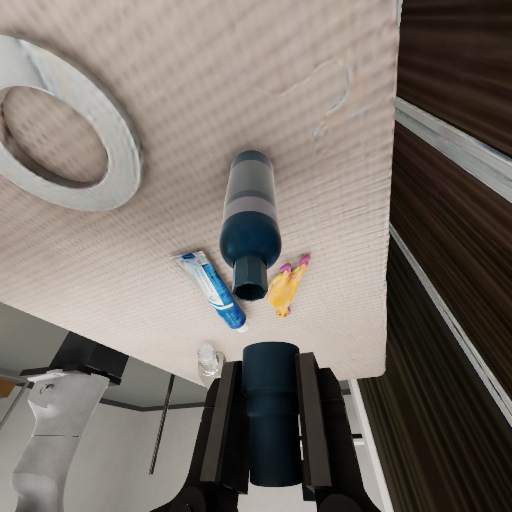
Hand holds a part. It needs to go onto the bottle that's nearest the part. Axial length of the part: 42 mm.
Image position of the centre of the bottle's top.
[249, 292]
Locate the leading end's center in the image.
[270, 348]
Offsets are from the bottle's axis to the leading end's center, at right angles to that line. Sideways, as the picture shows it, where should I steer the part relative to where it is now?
Further left
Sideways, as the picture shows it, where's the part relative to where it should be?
Too far right
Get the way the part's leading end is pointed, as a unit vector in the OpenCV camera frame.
[-0.03, -0.79, 0.61]
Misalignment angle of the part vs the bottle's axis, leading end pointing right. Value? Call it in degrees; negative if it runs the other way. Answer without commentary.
-1
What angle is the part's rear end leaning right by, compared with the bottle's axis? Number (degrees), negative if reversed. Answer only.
1
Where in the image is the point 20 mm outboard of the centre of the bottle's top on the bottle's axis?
[249, 329]
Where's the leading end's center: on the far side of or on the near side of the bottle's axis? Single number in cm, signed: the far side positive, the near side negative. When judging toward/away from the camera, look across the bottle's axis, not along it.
0.21
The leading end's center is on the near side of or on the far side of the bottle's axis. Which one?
far side
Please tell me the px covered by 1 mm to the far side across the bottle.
1.1
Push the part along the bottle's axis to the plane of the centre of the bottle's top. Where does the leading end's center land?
[267, 294]
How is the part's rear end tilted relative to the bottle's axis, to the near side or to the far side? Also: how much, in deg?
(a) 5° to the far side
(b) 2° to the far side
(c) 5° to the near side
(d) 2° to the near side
a
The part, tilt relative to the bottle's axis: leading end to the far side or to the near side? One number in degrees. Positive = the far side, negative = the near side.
-5
